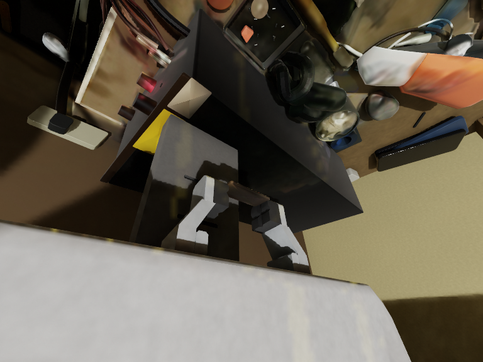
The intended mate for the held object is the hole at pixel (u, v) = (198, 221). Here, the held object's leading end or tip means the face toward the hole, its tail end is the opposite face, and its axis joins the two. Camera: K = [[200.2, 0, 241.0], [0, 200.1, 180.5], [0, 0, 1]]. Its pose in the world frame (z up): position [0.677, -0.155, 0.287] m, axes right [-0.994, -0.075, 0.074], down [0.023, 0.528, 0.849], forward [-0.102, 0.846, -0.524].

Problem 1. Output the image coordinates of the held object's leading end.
(236, 199)

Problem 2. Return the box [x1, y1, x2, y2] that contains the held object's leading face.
[216, 190, 254, 207]

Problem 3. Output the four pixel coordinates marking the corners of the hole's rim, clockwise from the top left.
(177, 213), (217, 224), (217, 228), (176, 217)

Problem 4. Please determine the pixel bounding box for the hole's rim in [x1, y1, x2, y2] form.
[176, 213, 217, 228]

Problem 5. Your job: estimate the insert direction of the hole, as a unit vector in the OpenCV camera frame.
[-0.64, 0.44, 0.63]

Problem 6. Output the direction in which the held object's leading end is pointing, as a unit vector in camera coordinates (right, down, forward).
[-0.60, 0.39, 0.69]

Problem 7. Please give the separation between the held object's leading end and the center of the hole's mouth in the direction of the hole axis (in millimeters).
30

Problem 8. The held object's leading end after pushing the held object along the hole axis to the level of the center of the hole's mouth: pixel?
(211, 214)

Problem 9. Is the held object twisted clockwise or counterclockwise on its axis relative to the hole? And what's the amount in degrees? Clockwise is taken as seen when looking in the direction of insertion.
2° clockwise

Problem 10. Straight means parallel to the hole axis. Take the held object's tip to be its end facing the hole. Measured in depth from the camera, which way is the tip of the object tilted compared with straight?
Away from the camera

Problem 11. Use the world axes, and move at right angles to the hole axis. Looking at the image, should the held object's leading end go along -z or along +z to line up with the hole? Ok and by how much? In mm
7 mm +z

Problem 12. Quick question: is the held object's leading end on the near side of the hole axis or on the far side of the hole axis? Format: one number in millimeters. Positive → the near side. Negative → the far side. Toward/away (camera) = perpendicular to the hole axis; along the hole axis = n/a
-13

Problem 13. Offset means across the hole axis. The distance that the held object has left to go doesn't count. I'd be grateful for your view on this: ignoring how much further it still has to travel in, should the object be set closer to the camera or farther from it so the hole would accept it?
closer

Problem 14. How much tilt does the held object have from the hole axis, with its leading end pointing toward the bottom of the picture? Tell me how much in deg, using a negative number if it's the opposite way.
-1

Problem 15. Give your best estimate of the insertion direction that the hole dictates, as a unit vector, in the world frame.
[0.58, 0.81, 0.00]

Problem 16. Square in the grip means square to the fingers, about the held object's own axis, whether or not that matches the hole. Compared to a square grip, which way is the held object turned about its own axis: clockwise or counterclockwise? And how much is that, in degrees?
1° clockwise

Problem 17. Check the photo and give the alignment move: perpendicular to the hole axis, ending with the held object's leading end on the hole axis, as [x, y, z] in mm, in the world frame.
[8.5, -6.0, 7.1]
